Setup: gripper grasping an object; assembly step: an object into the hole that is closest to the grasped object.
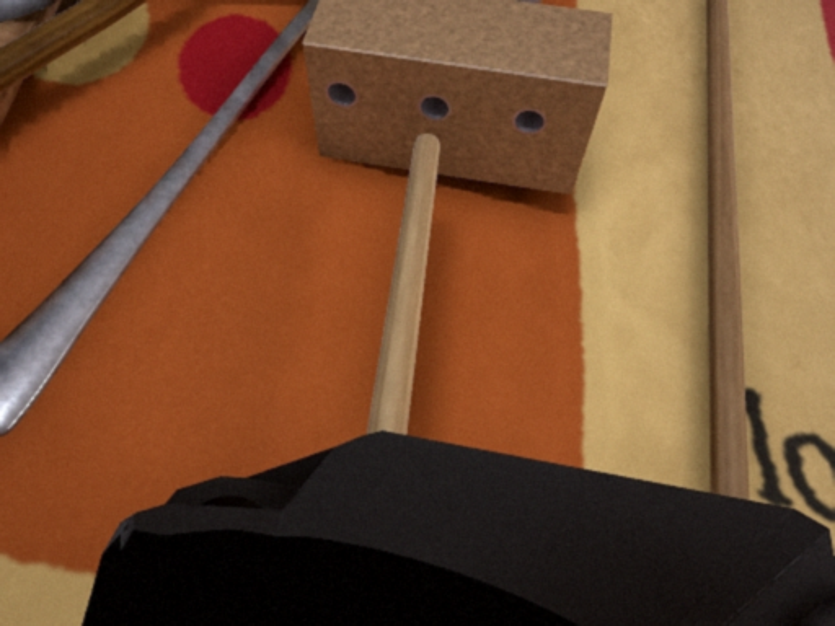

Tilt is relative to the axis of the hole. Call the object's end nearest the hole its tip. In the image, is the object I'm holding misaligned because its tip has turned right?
No
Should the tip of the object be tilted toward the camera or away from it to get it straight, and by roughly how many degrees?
Toward the camera, 2°
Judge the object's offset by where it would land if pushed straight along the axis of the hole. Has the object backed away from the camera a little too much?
No
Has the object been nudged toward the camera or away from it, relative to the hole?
Toward it
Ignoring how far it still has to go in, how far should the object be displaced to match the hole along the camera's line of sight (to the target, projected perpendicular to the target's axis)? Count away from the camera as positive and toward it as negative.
+5 mm
